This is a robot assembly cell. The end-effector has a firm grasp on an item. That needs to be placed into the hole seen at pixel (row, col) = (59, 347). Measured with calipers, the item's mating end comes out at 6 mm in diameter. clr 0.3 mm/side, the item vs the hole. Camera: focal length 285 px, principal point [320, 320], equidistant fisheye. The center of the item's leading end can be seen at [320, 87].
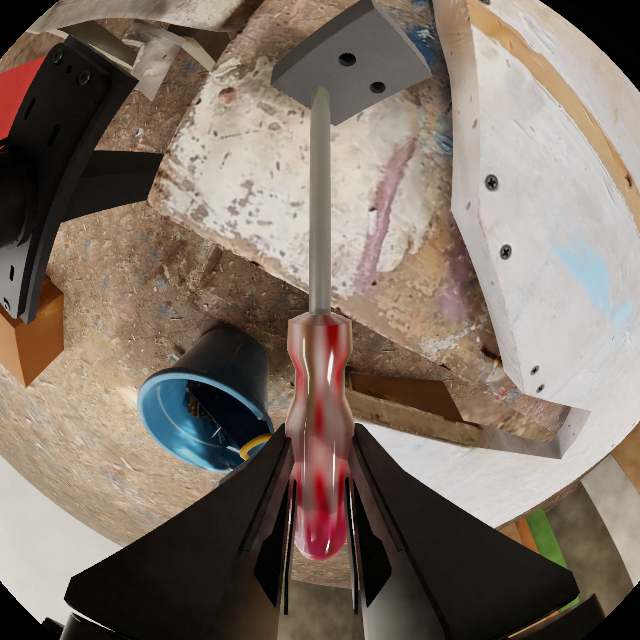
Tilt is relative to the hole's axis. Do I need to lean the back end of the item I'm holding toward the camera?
Yes.

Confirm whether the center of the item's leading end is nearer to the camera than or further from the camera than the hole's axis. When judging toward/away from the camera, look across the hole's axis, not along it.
nearer

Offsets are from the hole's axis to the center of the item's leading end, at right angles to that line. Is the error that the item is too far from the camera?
No

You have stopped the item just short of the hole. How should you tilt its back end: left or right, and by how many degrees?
Right, 2°

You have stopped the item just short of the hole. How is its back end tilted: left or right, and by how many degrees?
Left, 2°
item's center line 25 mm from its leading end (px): [320, 151]
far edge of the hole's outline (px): [347, 66]
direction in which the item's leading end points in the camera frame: [0.00, -0.99, -0.14]
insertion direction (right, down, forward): [-0.01, -0.99, 0.11]
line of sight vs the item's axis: 51°
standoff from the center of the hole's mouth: 0.0204 m
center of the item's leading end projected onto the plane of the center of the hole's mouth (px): [319, 57]
